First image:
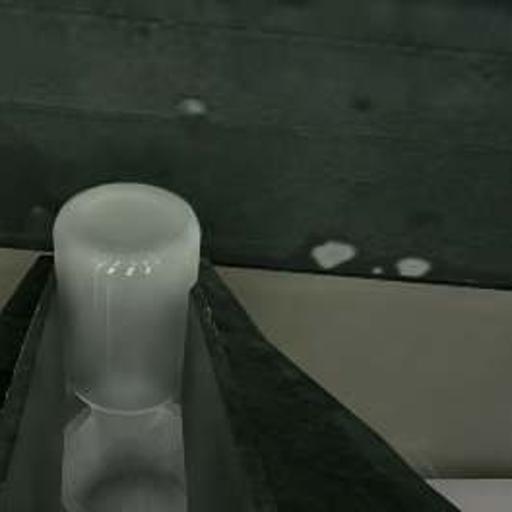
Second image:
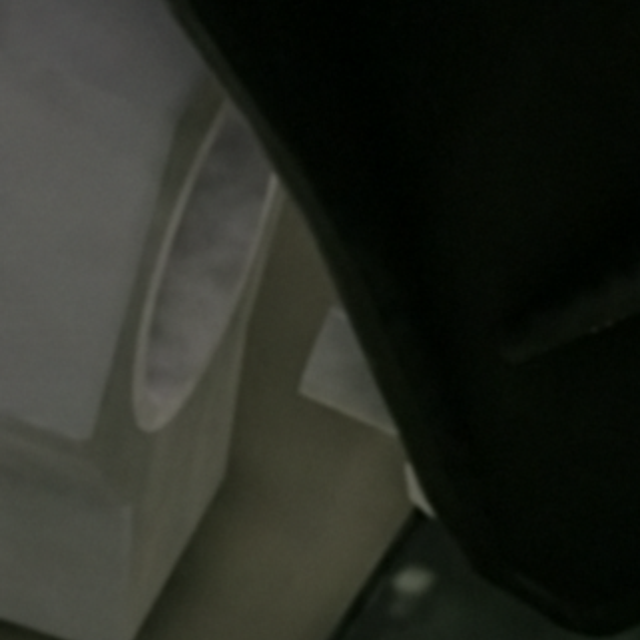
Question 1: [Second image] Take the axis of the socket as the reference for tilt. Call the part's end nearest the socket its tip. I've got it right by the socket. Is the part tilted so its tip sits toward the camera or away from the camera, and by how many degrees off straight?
Tip toward the camera, 5°

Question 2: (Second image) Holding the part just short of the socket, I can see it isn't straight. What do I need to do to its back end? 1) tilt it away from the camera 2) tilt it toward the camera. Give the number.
2

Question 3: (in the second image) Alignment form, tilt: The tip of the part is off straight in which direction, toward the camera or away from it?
The tip is off straight by 5° toward the camera.

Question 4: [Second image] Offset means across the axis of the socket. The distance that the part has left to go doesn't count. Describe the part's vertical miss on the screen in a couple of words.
Too far down

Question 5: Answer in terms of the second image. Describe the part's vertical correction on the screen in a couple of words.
Move it up

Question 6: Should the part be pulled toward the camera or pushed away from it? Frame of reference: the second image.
pulled

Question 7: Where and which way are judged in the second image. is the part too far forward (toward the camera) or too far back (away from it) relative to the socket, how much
too far back, 4.8 mm

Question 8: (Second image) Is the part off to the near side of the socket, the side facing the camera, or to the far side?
far

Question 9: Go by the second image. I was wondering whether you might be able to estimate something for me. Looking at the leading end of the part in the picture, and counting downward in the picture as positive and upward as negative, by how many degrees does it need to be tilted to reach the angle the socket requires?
+5°
